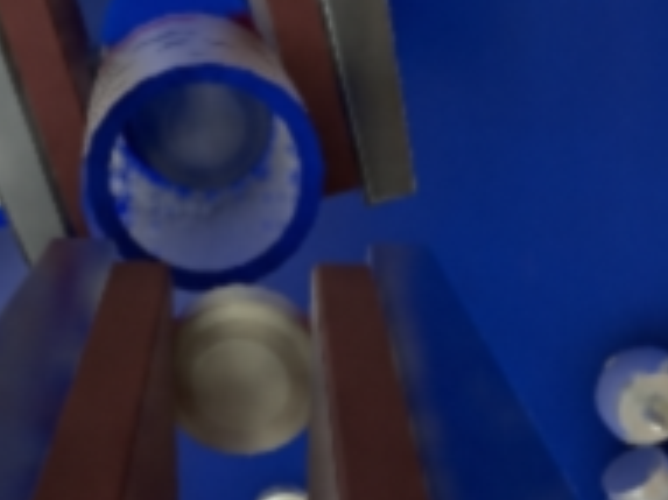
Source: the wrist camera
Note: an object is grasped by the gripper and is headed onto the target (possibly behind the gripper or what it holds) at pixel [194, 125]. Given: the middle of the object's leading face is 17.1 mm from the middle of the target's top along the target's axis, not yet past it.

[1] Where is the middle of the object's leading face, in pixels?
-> (243, 360)
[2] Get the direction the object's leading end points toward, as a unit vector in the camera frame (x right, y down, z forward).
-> [-0.04, -0.44, 0.90]
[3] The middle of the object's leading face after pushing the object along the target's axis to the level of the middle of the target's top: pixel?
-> (229, 267)
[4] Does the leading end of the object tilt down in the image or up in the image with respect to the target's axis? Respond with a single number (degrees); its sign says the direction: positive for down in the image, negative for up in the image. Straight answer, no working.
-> 1
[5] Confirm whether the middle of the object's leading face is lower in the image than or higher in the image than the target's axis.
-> Lower
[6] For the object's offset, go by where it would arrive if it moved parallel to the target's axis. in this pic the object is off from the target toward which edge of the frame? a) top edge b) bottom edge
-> b
